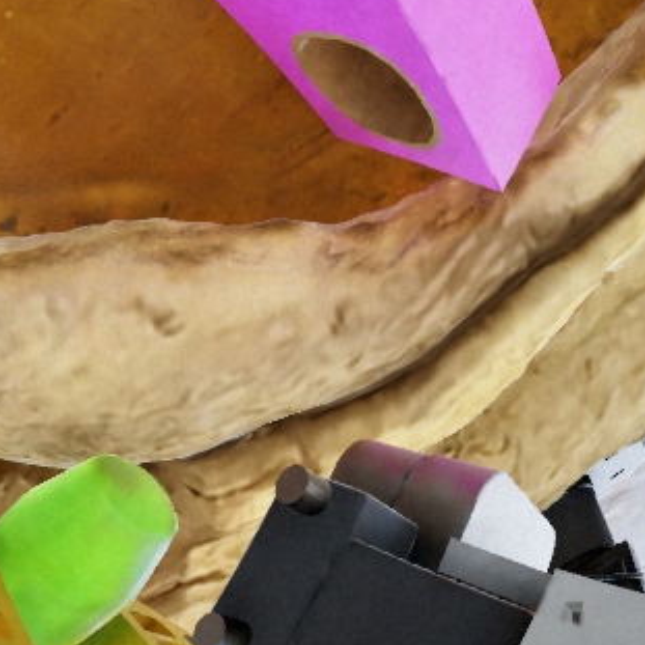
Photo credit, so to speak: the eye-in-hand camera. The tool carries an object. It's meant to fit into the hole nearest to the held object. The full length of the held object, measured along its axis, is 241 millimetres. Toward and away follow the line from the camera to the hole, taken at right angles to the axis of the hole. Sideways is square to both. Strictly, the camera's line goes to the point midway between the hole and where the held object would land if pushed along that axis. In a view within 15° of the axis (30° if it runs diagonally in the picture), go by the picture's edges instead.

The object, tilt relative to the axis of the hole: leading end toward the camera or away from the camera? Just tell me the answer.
Toward
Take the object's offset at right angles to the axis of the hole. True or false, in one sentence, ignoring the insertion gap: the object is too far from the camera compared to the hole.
False, it is not too far from the camera.
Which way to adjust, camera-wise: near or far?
Far.
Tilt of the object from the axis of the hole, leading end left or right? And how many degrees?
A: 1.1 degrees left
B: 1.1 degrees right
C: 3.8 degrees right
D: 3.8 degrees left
C
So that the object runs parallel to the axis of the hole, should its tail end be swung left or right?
Right
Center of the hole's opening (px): [365, 92]
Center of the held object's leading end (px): [140, 491]
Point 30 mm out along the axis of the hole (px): [299, 187]
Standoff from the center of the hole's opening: 104.2 mm
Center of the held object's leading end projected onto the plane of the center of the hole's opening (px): [431, 102]
